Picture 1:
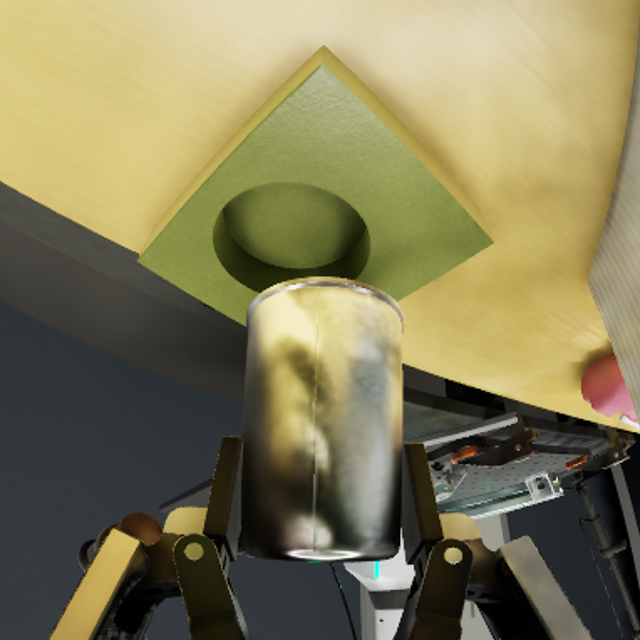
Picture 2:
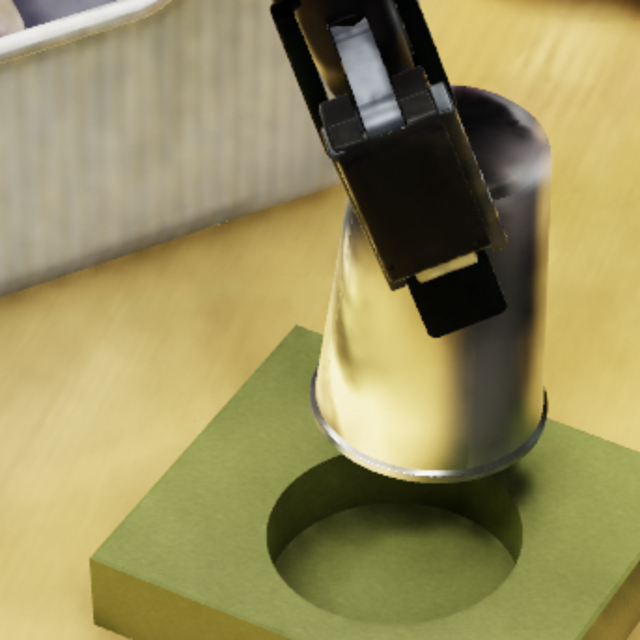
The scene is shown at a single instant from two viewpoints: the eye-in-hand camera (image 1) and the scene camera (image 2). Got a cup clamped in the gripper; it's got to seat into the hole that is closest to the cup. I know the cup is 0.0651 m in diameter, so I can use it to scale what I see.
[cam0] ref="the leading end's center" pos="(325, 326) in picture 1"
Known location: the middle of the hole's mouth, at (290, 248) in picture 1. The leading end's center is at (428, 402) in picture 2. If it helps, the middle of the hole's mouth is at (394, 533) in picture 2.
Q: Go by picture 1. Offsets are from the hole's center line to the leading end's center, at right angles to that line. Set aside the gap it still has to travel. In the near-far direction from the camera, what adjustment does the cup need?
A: Move it nearer the camera.
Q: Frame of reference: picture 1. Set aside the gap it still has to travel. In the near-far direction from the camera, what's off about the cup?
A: It's too far from the camera.
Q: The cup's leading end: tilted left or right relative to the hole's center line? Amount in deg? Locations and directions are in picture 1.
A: 0.1° right
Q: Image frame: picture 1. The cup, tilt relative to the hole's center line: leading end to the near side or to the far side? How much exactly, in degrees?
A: 4.4° to the near side
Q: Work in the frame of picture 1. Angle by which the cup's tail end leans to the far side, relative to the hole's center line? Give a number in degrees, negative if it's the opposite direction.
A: 4.4
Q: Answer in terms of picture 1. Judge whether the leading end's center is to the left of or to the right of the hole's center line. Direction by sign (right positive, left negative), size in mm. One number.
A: 16.8
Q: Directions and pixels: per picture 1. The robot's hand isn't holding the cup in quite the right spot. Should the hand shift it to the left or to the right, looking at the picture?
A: It should shift it to the left.
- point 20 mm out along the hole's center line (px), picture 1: (286, 282)
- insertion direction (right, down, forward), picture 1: [-0.02, -0.66, 0.75]
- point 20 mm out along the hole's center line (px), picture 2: (394, 480)
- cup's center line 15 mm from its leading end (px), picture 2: (433, 360)
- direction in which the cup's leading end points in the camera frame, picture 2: [-0.10, 0.76, 0.64]
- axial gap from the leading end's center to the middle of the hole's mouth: 31.3 mm
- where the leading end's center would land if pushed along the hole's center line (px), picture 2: (428, 486)
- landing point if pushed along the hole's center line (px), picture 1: (326, 271)
